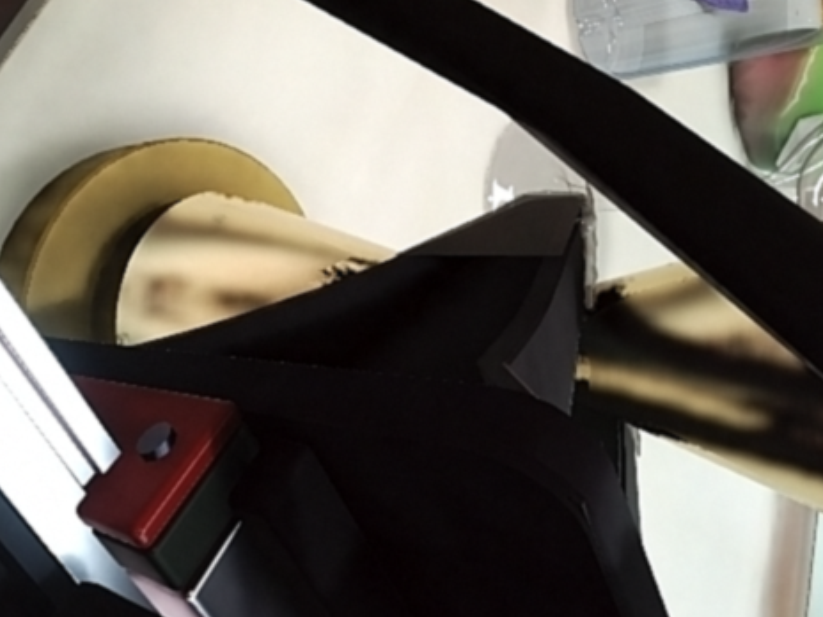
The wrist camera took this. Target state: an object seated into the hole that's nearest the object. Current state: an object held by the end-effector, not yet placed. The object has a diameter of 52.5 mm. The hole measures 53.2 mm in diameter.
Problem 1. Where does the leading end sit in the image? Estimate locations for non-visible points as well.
[223, 313]

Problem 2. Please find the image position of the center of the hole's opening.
[197, 310]

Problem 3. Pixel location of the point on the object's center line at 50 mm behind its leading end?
[419, 330]

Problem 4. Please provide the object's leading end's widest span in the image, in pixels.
251 px

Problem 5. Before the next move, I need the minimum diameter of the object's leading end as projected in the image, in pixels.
189 px

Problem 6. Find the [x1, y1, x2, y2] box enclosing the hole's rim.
[90, 198, 284, 425]

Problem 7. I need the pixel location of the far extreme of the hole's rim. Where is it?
[282, 324]

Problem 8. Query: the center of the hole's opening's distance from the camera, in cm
17.0 cm

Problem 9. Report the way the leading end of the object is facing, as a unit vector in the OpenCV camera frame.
[-0.74, 0.06, 0.67]

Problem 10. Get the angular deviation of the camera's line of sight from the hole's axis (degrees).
33.2°

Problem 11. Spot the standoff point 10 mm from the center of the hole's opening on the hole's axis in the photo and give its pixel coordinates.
[221, 314]

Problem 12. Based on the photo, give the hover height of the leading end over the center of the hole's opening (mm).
17 mm

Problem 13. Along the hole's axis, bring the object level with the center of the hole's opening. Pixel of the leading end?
[182, 306]

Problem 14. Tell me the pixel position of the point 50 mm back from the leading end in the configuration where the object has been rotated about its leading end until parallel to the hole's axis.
[400, 342]

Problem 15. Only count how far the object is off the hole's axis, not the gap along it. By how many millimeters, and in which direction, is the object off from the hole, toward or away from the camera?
5 mm toward the camera

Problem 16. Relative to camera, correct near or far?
Far

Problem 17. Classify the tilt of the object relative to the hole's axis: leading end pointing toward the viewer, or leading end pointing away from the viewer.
toward

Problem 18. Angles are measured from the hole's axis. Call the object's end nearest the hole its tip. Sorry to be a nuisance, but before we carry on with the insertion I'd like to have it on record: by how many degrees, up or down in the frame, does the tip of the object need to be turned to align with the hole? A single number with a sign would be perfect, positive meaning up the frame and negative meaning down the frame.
+2.8°

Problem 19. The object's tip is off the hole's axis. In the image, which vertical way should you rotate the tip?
Up
